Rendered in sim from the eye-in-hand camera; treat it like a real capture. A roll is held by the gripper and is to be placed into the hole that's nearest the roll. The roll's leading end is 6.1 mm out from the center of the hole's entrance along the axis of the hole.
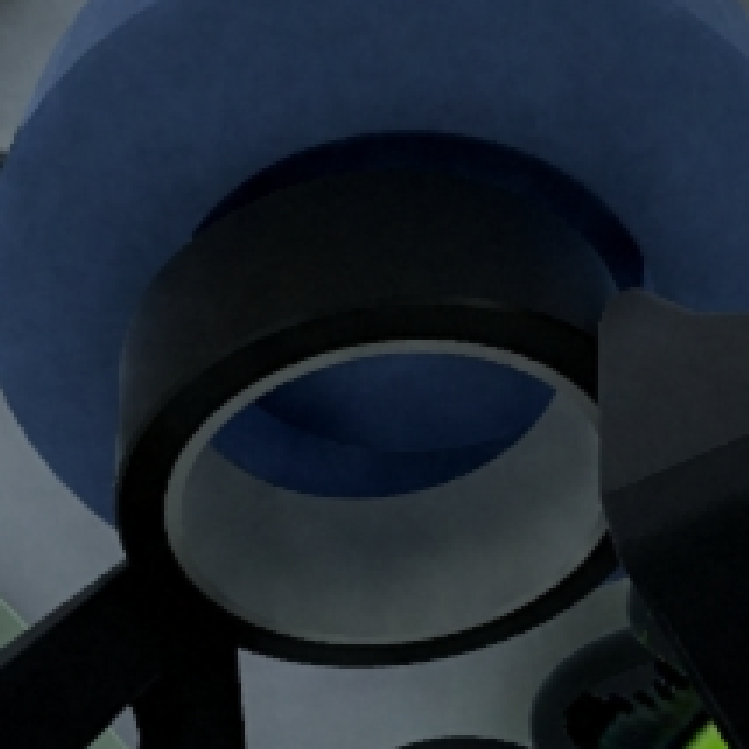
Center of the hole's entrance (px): (410, 342)
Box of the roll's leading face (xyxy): [122, 167, 623, 532]
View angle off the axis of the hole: 39°
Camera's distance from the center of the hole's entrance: 15.0 cm
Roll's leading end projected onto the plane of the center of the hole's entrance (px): (376, 332)

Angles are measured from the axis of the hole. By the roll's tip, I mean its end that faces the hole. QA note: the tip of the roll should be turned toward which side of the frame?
Right

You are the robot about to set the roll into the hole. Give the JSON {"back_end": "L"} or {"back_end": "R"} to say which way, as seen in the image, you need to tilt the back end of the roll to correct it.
{"back_end": "L"}

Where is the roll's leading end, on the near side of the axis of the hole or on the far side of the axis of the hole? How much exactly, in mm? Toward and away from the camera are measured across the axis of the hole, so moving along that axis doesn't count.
Near side, 1.3 mm

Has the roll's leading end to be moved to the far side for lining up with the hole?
Yes

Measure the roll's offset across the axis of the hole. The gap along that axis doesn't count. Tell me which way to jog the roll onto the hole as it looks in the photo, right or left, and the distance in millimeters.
Right, 3.5 millimeters

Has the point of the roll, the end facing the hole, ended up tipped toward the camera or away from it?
Toward the camera

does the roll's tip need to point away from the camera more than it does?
yes
